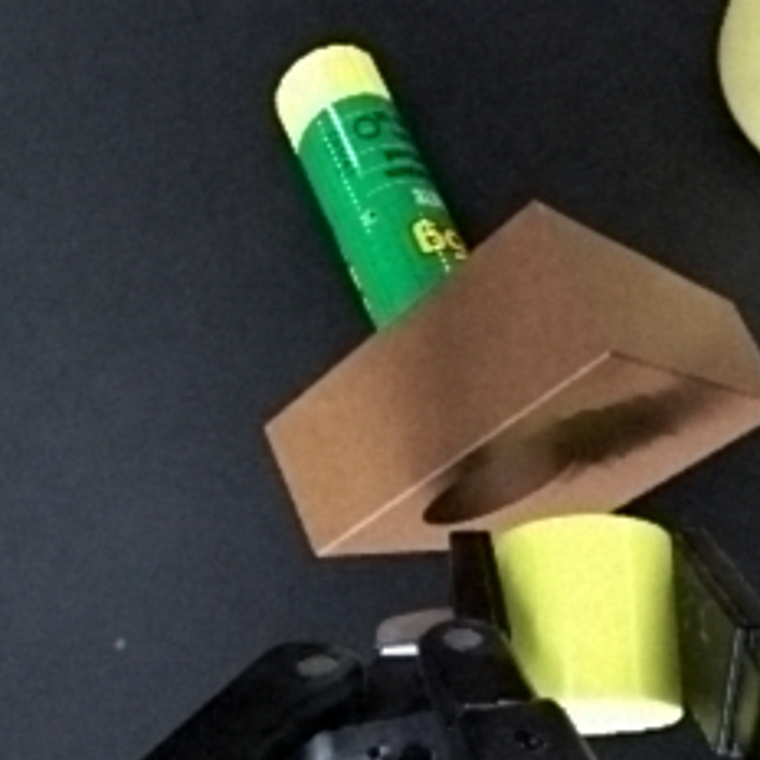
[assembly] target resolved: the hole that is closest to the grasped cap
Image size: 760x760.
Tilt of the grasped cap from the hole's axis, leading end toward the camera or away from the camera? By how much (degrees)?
away, 9°
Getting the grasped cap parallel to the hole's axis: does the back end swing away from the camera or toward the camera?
away
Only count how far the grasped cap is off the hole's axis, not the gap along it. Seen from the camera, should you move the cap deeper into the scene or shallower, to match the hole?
Deeper
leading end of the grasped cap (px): (579, 545)
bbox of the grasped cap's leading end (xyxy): [491, 514, 670, 571]
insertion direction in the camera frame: [-0.38, -0.89, 0.24]
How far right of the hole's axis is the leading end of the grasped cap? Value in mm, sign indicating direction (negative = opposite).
8.3
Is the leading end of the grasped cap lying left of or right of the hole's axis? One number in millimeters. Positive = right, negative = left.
8.3
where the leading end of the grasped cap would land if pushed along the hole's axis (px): (533, 449)
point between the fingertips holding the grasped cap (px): (573, 582)
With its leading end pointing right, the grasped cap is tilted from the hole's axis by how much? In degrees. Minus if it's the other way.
21
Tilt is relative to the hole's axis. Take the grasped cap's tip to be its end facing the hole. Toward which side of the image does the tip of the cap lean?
Right
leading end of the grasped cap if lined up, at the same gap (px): (541, 576)
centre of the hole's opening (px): (500, 486)
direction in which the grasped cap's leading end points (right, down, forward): [0.00, -0.95, 0.31]
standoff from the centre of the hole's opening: 19.0 mm
